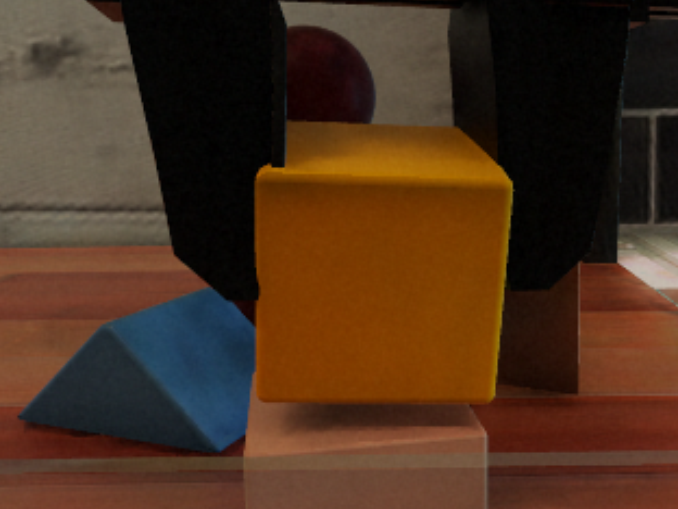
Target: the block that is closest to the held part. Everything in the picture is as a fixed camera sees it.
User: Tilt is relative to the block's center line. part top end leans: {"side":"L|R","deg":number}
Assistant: {"side":"R","deg":3}

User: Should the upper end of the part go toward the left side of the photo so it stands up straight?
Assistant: Yes

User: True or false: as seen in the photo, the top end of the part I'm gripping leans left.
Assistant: False

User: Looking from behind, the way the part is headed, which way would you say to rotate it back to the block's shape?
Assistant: Counterclockwise.

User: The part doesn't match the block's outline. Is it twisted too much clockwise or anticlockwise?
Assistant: clockwise

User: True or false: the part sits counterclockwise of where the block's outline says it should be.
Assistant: False.

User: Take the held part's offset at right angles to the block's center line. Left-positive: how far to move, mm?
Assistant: 2.4 mm

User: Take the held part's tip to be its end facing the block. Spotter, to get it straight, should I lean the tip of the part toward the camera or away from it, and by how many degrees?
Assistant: Toward the camera, 11°

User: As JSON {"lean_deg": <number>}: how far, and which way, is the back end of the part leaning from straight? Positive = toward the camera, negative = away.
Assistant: {"lean_deg": 11}

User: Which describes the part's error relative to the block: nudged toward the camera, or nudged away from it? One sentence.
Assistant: It's nudged away from the camera.

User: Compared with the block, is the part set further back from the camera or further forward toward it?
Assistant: Further back
